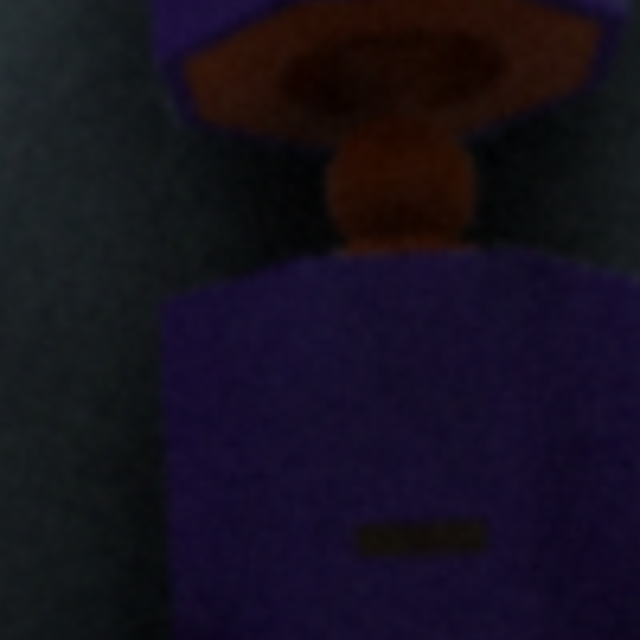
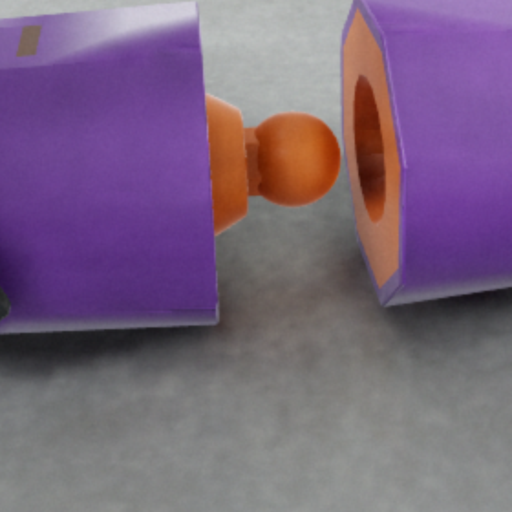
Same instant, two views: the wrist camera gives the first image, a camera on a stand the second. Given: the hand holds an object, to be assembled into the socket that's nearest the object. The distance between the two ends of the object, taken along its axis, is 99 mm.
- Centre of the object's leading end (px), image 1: [398, 118]
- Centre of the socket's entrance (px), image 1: [393, 73]
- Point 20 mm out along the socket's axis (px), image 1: [420, 334]
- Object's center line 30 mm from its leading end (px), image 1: [415, 522]
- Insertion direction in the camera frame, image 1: [-0.10, -0.97, 0.23]
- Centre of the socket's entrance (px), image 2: [369, 149]
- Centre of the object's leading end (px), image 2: [340, 155]
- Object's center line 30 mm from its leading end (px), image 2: [73, 173]
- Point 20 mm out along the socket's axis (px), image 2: [194, 168]
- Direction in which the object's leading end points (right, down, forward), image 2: [0.99, -0.06, 0.10]
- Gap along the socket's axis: 3 mm
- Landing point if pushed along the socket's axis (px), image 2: [369, 152]
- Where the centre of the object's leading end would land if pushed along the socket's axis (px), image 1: [393, 75]

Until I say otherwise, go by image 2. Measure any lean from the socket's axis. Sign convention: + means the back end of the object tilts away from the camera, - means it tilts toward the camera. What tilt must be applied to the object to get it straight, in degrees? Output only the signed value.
-2

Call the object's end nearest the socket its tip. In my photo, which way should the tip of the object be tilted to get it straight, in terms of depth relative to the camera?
Away from the camera

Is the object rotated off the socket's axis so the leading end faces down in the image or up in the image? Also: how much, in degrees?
Down, 3°

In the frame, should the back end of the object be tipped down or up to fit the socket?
down
